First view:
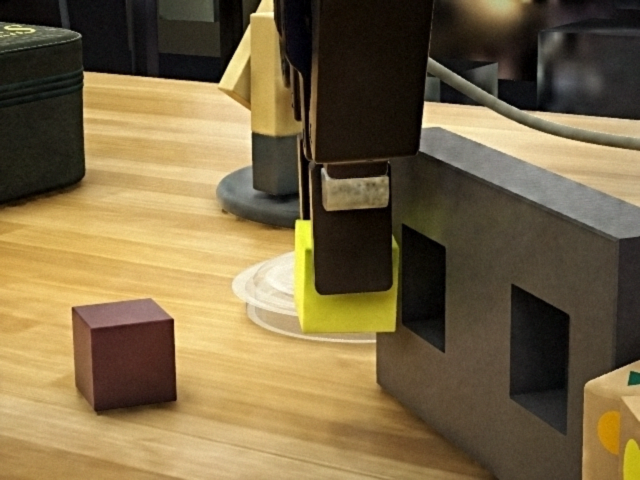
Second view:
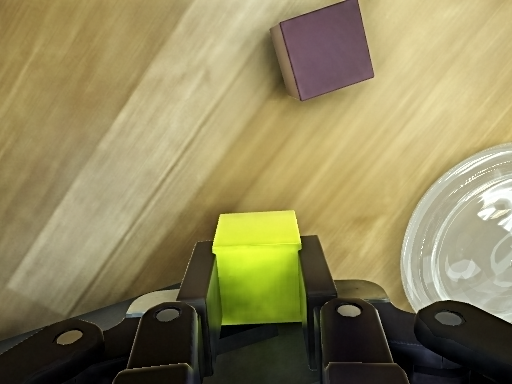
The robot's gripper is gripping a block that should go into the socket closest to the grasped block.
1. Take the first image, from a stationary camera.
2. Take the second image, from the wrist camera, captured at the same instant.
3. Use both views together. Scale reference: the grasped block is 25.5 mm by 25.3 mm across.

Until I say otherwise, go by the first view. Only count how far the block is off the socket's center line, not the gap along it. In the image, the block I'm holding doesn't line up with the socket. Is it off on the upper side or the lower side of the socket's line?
upper

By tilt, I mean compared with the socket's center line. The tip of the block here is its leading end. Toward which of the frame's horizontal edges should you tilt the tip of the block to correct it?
Toward the top edge

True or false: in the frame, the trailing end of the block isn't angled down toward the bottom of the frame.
True

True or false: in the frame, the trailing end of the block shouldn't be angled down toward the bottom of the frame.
False

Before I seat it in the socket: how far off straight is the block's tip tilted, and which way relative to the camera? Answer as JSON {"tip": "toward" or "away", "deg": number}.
{"tip": "toward", "deg": 13}

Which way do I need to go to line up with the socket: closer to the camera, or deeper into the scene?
Closer to the camera.

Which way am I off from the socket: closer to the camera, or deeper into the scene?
Deeper into the scene.
